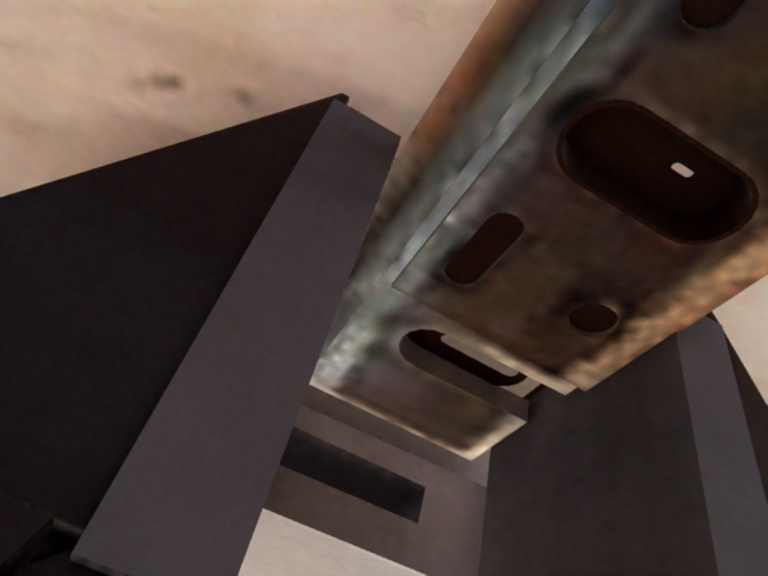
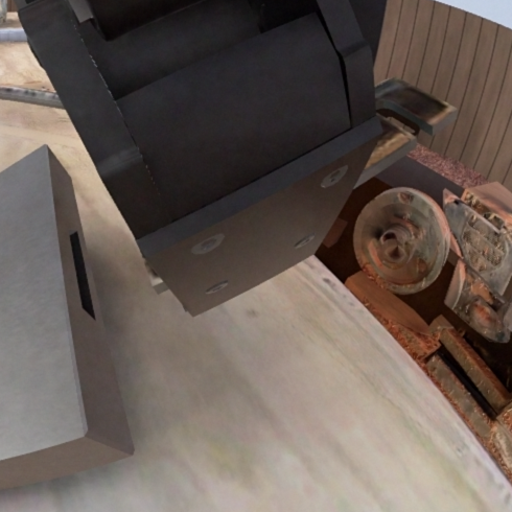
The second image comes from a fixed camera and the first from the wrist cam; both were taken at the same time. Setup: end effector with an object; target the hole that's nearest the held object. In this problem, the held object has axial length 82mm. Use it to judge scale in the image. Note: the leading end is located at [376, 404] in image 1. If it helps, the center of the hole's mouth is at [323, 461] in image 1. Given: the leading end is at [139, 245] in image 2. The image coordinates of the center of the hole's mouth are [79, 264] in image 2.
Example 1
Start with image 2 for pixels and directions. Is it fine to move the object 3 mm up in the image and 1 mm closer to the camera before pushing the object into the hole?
Not yet. Swing the object's rear end 3° up in the image, pivoting on its leading end. Then make that move, and slide it straight in.
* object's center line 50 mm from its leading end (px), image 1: [749, 34]
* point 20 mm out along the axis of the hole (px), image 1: [390, 396]
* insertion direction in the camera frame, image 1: [-0.42, 0.54, 0.73]
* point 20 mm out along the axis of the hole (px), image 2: [161, 219]
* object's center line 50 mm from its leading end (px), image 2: [334, 141]
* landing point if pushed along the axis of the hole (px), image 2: [86, 273]
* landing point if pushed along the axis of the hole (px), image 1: [335, 445]
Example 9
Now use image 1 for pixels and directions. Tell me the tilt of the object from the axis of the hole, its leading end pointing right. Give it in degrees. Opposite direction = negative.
-2
